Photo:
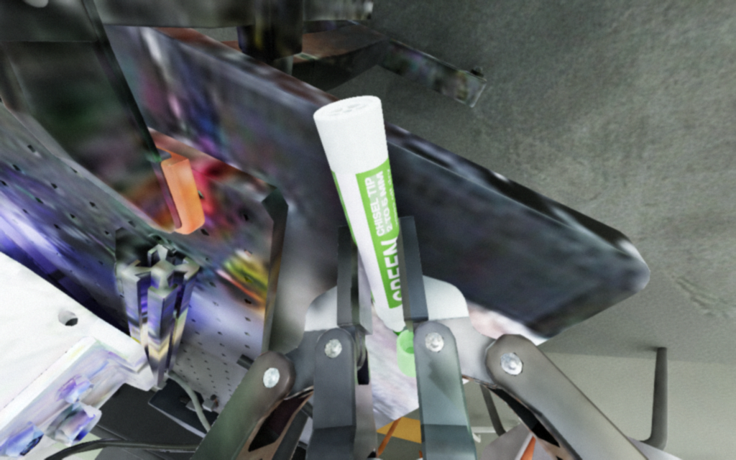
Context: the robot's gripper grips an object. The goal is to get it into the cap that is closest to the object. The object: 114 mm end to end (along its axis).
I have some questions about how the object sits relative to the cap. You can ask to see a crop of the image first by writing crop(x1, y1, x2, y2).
crop(340, 270, 450, 380)
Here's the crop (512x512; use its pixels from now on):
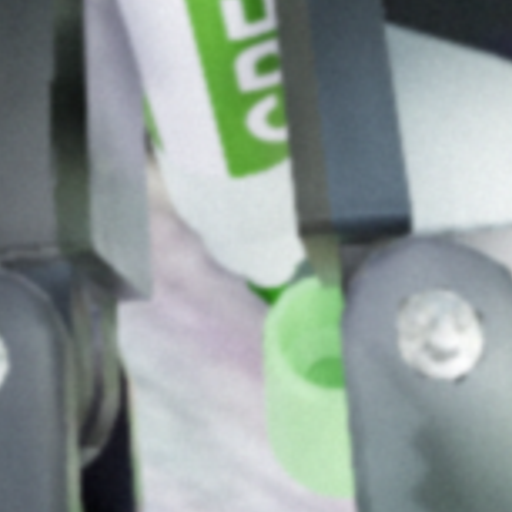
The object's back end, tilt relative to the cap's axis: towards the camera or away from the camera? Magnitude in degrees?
Towards, 2 deg
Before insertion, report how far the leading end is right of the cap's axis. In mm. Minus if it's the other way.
-6.9
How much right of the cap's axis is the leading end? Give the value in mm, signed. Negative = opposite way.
-6.9
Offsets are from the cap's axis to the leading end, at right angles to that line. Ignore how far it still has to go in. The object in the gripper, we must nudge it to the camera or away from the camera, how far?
Away from the camera, 2.8 mm.
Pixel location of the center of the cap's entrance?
(332, 336)
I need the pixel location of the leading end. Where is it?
(270, 287)
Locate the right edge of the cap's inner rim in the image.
(388, 335)
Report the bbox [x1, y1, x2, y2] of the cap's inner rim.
[277, 286, 388, 389]
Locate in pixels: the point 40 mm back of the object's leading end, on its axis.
(217, 62)
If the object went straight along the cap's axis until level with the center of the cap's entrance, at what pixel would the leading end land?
(277, 358)
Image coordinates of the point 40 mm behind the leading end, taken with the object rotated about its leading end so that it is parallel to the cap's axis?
(249, 50)
